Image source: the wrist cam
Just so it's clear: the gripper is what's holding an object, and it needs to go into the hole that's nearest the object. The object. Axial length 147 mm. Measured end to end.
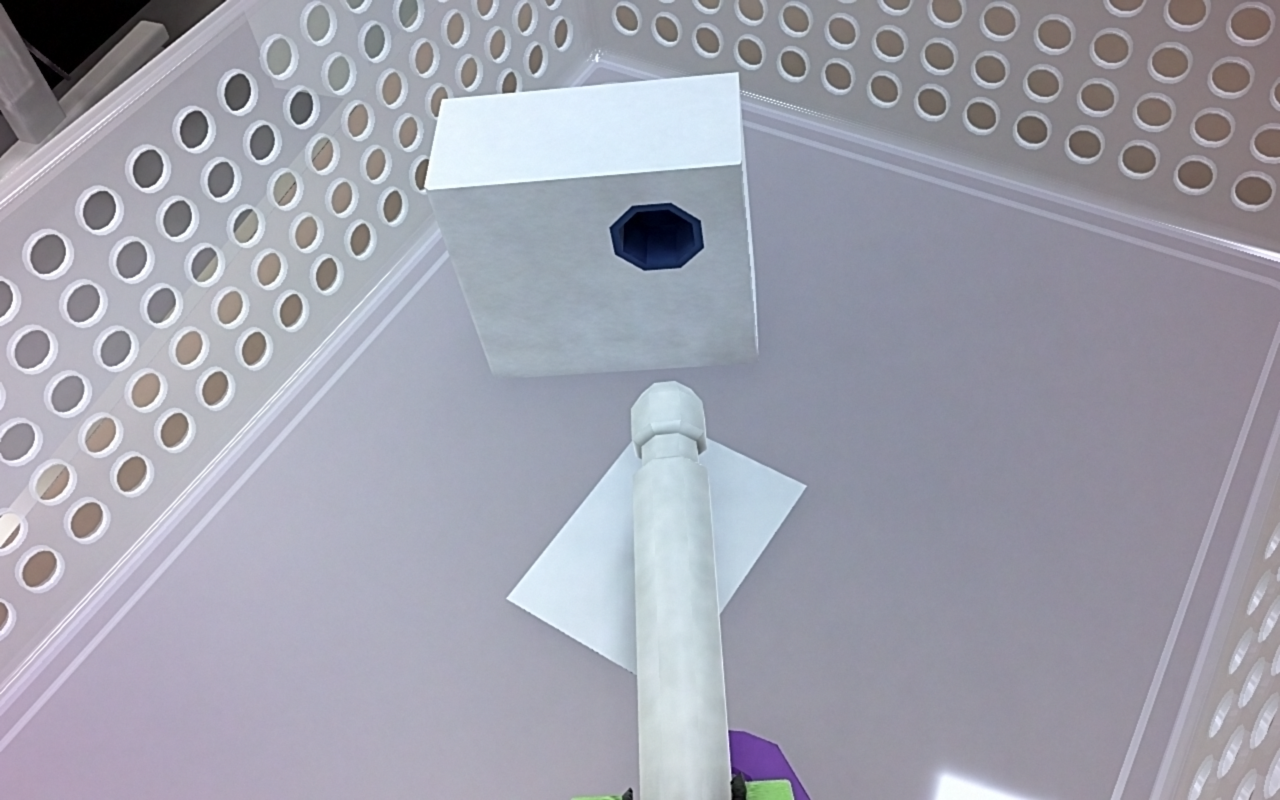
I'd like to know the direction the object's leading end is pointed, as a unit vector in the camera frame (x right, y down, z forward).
[-0.02, -0.77, 0.64]
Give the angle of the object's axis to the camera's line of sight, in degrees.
50.2
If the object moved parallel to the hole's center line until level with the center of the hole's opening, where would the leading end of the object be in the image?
(669, 251)
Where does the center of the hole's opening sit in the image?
(657, 237)
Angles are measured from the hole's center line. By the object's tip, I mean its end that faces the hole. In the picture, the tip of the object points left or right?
left
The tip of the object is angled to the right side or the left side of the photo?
It is angled to the left side.
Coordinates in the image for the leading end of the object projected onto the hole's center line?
(653, 383)
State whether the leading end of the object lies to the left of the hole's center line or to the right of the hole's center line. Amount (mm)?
2.4 mm right
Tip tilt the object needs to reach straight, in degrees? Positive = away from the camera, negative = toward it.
-1.9°
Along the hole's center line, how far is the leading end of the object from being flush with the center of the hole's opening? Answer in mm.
34.7 mm
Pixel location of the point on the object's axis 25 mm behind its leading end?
(673, 518)
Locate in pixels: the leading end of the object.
(667, 396)
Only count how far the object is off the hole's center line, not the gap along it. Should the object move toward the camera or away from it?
toward
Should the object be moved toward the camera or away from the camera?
toward the camera
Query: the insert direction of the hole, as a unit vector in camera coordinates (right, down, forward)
[0.03, -0.79, 0.61]
